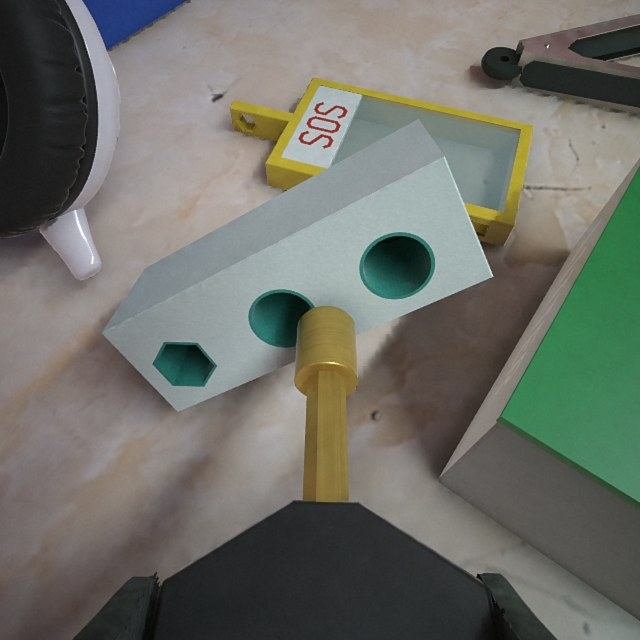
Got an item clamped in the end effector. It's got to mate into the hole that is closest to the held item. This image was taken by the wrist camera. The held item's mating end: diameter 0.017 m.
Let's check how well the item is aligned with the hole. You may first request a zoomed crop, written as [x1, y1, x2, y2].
[210, 290, 520, 600]
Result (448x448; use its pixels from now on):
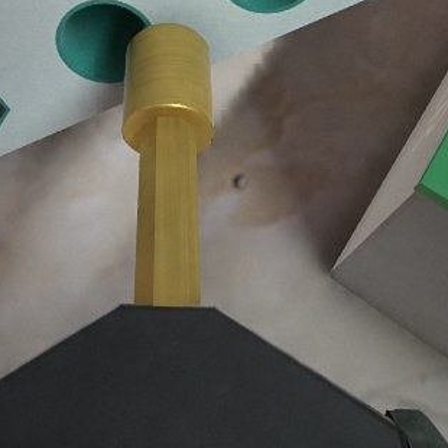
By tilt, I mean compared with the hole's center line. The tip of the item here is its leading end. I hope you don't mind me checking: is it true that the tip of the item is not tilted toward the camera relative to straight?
No
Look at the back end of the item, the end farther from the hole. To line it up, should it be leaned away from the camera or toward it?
Toward it
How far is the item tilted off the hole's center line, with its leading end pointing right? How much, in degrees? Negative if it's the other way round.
-1
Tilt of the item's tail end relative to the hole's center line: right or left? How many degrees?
Right, 1°
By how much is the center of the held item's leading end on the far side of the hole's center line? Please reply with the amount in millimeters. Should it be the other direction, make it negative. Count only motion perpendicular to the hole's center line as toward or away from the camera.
-1
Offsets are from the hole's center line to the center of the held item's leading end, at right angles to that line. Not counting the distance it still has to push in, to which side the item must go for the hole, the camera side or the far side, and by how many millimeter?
To the far side, 1 mm.
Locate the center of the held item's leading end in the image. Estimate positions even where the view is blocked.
(168, 47)
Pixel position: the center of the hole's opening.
(106, 42)
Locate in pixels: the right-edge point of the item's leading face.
(208, 50)
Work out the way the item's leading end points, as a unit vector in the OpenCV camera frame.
[0.01, -0.72, 0.70]
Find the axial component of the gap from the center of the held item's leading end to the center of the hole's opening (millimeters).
2 mm
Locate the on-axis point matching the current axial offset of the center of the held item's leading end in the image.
(105, 48)
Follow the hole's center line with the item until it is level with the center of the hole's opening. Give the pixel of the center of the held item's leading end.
(168, 42)
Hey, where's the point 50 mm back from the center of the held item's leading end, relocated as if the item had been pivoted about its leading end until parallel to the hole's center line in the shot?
(166, 239)
